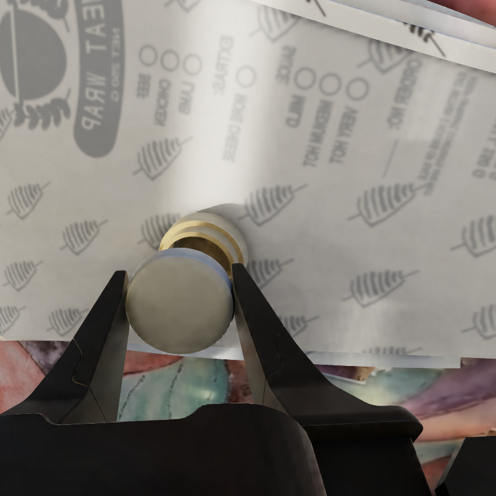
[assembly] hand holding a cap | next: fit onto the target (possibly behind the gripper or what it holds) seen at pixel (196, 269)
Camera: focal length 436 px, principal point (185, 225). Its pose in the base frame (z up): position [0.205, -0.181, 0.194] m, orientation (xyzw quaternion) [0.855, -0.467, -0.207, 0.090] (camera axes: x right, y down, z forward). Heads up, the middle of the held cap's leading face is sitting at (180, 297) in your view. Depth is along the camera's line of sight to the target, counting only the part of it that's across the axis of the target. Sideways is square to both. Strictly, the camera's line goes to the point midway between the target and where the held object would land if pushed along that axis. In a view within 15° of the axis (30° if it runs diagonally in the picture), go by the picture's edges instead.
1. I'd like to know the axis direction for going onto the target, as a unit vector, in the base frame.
[0.00, 0.00, -1.00]
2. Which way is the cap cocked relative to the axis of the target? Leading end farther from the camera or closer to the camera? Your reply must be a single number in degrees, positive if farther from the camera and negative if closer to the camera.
9.7
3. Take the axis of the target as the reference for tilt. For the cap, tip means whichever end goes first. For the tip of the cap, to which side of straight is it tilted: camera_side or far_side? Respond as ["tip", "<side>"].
["tip", "far_side"]
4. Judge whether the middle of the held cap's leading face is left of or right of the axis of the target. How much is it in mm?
0.1 mm right
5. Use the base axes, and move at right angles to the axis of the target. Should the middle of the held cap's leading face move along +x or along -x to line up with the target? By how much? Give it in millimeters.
0.5 mm -x
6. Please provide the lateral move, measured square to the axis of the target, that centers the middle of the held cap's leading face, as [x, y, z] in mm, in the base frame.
[-0.5, 0.0, 0.0]
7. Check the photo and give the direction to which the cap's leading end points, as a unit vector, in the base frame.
[-0.18, 0.16, -0.97]
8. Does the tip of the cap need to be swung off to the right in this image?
Yes.
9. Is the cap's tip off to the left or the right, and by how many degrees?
The left, 9.6°
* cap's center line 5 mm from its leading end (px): (179, 303)
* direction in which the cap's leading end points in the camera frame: [0.05, -0.29, 0.96]
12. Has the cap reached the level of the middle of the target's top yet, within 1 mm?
no
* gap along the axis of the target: 24.5 mm
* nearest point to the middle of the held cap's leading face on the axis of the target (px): (179, 298)
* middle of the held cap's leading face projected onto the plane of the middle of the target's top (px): (197, 268)
